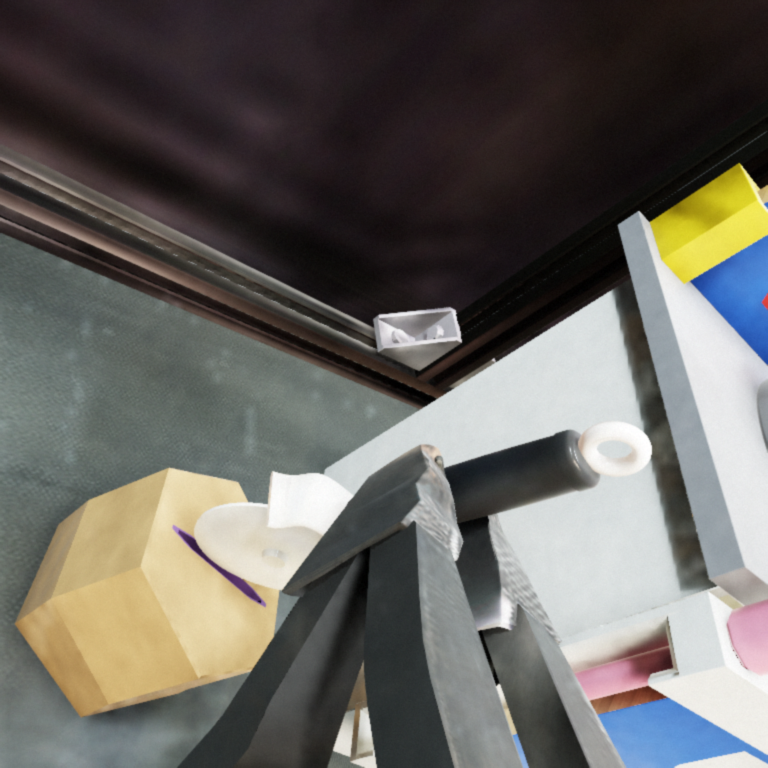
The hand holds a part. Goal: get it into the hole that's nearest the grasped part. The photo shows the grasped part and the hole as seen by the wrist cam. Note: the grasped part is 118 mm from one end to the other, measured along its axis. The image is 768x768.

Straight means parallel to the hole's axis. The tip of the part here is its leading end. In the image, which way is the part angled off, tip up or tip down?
Tip up
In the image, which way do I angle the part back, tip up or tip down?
Tip down
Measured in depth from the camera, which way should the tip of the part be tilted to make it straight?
Toward the camera
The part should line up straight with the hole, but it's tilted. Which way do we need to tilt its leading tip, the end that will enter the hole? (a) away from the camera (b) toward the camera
b
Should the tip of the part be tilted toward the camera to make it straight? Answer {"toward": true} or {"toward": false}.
{"toward": true}
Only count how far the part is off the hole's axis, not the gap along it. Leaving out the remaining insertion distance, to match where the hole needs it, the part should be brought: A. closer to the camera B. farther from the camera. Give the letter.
B
